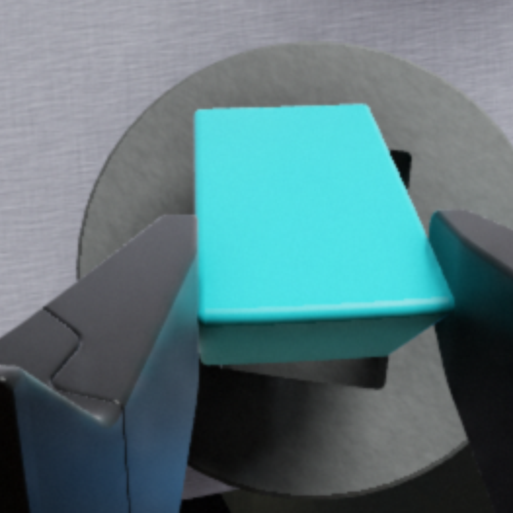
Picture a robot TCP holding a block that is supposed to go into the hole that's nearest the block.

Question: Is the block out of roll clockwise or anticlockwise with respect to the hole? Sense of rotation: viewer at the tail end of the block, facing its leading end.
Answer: Anticlockwise
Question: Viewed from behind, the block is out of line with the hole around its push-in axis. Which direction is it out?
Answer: Counterclockwise
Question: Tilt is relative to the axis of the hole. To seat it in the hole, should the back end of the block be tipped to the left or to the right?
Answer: left
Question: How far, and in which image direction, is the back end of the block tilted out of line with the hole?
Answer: 5° to the right
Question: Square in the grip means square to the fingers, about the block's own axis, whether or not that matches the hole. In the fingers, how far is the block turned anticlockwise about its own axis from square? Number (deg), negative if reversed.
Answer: 1
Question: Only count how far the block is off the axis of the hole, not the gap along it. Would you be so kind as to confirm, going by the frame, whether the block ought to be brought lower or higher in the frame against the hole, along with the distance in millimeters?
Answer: Lower, 0.8 mm
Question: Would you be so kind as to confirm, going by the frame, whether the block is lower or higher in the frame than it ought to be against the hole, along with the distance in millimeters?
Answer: Higher, 0.8 mm
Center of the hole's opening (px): (314, 257)
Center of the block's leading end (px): (289, 231)
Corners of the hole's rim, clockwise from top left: (249, 131), (412, 152), (384, 390), (208, 365)
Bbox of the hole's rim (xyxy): [208, 131, 412, 390]
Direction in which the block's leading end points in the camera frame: [-0.01, 0.46, 0.89]
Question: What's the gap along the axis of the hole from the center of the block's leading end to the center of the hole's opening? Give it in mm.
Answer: Can't tell exactly when looking along the axis: about 1 to 18 mm. A side view would help.
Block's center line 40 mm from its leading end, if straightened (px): (286, 143)
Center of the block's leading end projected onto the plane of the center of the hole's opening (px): (289, 253)
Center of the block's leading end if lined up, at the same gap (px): (316, 235)
